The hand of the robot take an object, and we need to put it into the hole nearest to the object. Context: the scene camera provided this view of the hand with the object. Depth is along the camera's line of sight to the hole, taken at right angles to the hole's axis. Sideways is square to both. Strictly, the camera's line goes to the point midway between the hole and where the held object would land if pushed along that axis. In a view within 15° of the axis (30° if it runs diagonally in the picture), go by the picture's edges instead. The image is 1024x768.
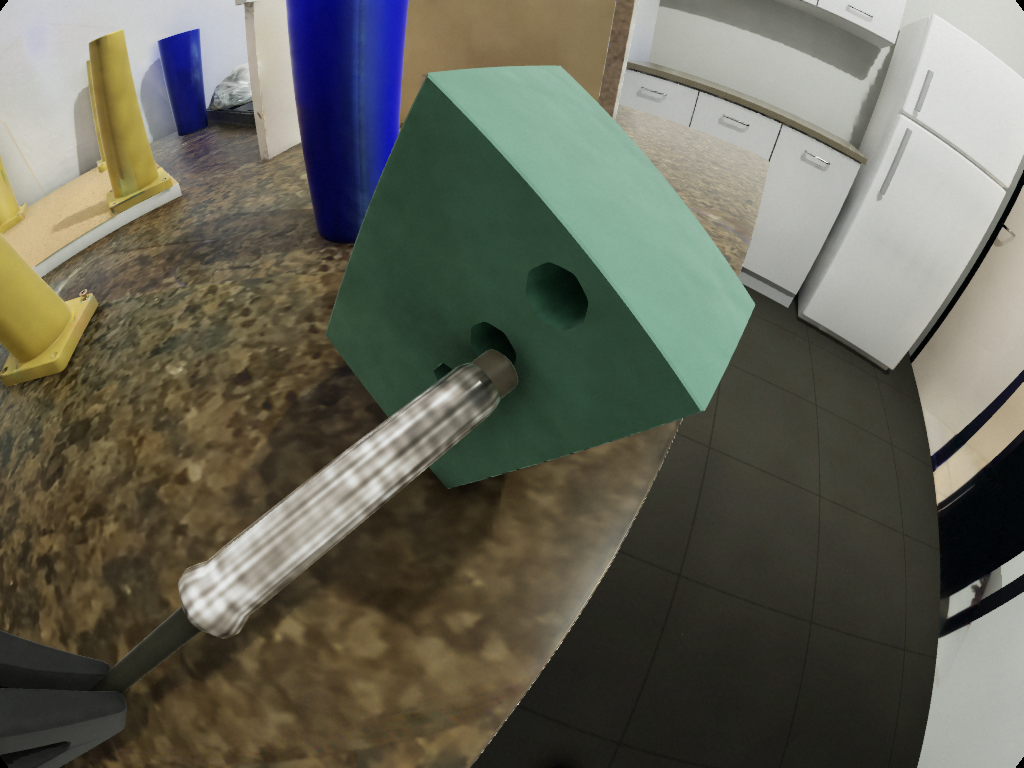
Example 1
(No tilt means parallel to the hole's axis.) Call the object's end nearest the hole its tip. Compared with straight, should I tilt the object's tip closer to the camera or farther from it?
Farther from the camera.
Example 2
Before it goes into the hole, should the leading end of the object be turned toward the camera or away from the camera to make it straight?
away
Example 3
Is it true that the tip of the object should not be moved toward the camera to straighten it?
Yes
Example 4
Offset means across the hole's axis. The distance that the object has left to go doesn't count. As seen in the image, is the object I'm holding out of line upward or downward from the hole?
downward
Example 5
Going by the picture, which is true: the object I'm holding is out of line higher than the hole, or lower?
lower
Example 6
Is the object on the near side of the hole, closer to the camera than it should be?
Yes
